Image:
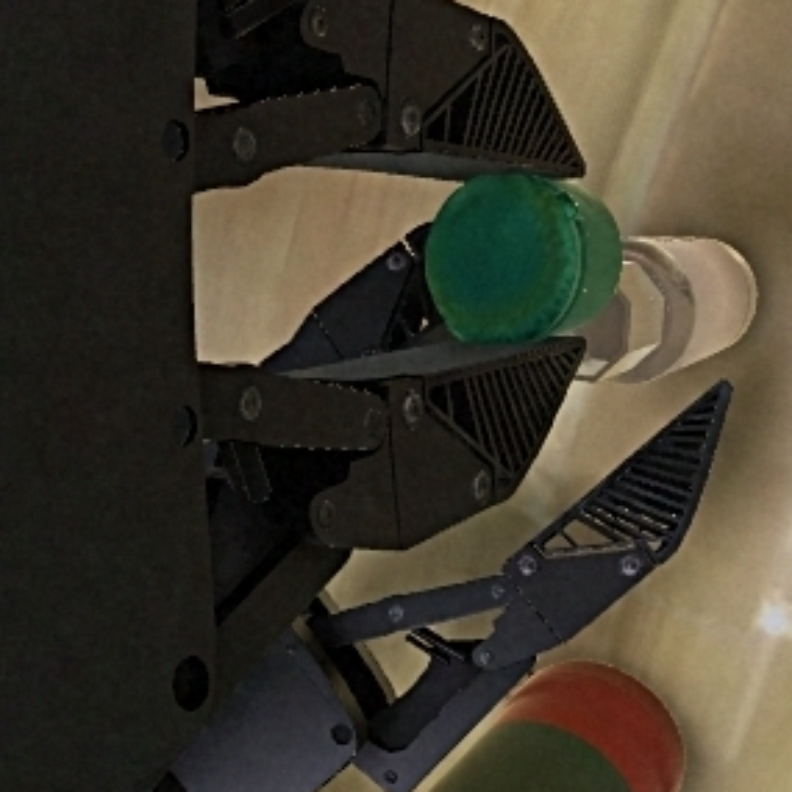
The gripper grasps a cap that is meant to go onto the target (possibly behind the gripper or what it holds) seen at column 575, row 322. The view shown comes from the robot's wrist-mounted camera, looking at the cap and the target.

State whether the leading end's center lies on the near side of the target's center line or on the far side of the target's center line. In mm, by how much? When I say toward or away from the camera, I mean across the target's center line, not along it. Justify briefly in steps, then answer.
Leading end at (553, 257), target at (575, 322)
Gap along the axis ≈ 5.4 mm
Pushed straight on, it lands at (564, 256)
Its miss has a component of 3.6 px to the far side
Scale that way ≈ 4.04 px/mm
Offset = 3.6 / 4.04 = 0.9 mm
=> 0.9 mm to the far side

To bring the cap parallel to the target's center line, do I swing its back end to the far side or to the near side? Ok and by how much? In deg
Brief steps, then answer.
Leading end at (553, 257)
20 mm back along its center line: (510, 259)
If it were straight, that would be at (510, 259)
The difference has a component of 0.6 px to the far side
At about 4.39 px/mm, that's 0.6 / 4.39 = 0.1 mm
Its back end leans asin(0.1 / 20) = 0° that way
=> 0°
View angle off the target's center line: 25°
